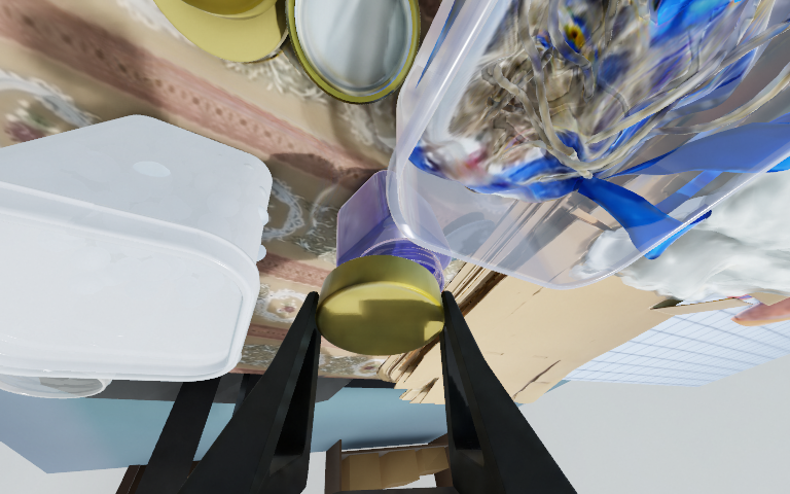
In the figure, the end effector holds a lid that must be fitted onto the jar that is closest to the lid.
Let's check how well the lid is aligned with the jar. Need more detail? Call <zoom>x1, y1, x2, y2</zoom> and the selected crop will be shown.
<zoom>190, 140, 480, 430</zoom>
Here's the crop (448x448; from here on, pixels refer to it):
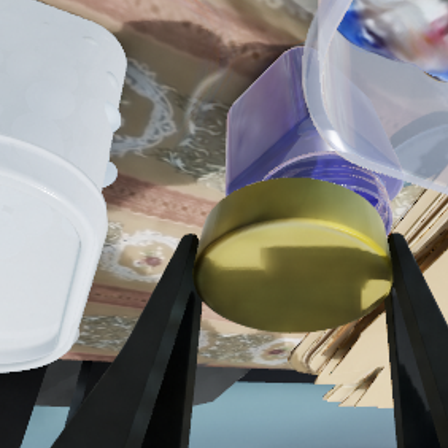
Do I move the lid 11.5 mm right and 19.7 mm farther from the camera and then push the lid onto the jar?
Not yet. Swing the lid's back end 7° right and 2° farther from the camera, pivoting on its leading end. Then make that move, and slide it straight on.
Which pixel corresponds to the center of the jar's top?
[326, 233]
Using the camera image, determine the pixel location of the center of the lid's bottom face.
[294, 243]
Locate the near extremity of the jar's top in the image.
[320, 186]
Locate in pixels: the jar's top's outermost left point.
[259, 246]
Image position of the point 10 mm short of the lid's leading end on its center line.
[294, 270]
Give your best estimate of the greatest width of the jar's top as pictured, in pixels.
137
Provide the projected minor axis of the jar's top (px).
83
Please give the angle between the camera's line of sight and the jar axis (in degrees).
53
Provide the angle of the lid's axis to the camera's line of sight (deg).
52
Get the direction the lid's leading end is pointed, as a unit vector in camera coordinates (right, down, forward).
[-0.03, -0.65, 0.76]
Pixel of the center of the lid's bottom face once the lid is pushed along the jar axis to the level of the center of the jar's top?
[289, 204]
